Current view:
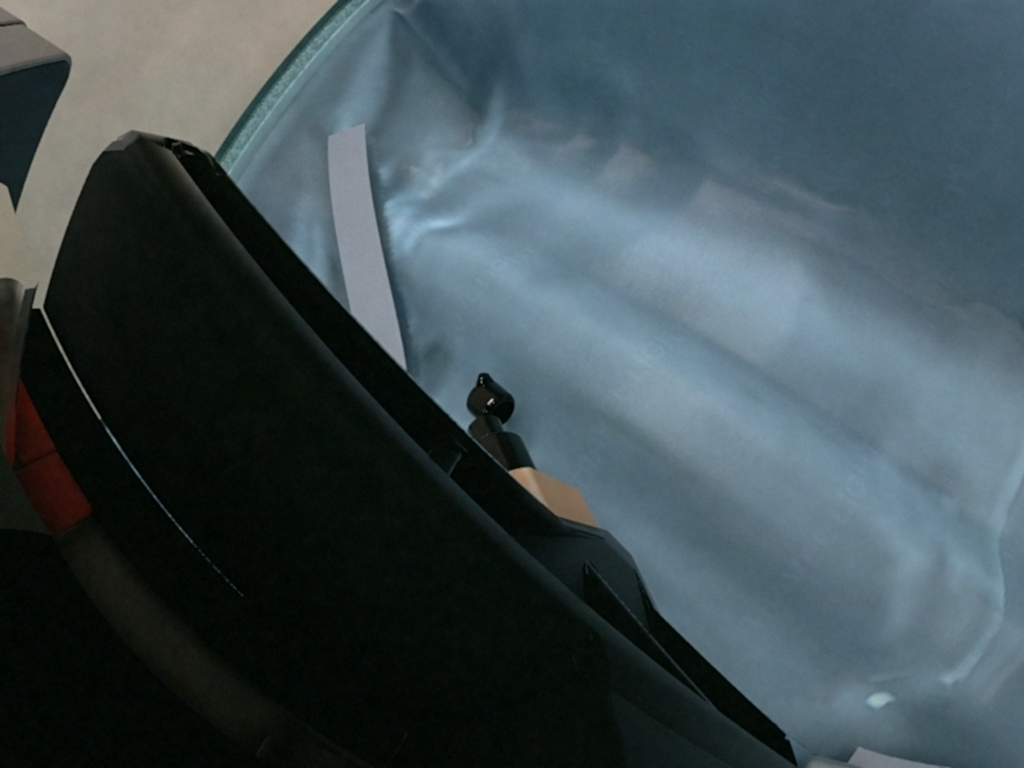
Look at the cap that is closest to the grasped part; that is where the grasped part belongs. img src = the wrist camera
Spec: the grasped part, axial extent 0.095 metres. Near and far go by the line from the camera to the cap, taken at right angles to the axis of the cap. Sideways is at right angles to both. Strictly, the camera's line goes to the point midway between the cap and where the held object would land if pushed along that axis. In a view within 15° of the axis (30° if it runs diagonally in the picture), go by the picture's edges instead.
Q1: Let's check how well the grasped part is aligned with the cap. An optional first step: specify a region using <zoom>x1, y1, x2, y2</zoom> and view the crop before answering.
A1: <zoom>390, 350, 540, 500</zoom>
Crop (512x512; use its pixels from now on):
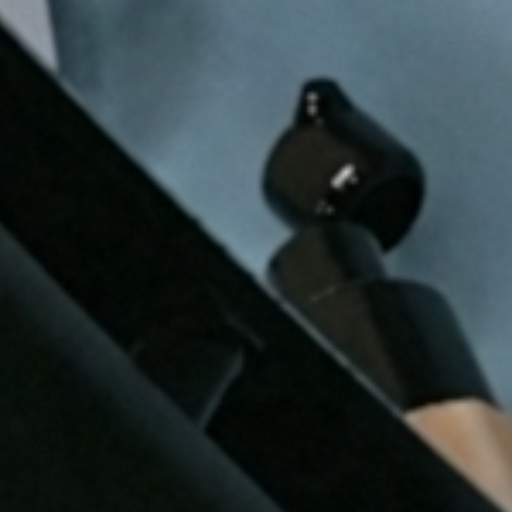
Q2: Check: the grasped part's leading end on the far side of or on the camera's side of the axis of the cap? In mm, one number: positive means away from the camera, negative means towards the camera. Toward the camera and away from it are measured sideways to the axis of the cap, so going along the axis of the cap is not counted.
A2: -9.6
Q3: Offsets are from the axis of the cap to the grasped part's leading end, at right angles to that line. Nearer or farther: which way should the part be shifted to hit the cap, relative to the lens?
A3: Farther
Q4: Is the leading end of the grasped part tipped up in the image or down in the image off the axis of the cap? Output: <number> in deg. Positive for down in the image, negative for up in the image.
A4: -18
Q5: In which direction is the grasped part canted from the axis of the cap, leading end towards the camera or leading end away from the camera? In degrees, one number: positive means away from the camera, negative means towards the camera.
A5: 9
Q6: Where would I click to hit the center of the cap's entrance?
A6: (381, 220)
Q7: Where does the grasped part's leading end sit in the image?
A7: (320, 263)
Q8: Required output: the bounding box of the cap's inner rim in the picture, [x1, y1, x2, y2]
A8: [339, 174, 422, 264]
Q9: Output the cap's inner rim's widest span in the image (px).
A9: 107 px
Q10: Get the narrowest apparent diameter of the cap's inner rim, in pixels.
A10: 58 px
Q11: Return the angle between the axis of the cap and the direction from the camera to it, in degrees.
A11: 57°
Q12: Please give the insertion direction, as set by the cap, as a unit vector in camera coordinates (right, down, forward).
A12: [-0.64, -0.52, 0.56]
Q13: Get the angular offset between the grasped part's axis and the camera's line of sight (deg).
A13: 51°
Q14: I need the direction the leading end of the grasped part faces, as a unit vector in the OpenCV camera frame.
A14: [-0.33, -0.65, 0.68]
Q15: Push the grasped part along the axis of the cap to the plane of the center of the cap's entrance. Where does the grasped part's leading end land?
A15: (292, 236)
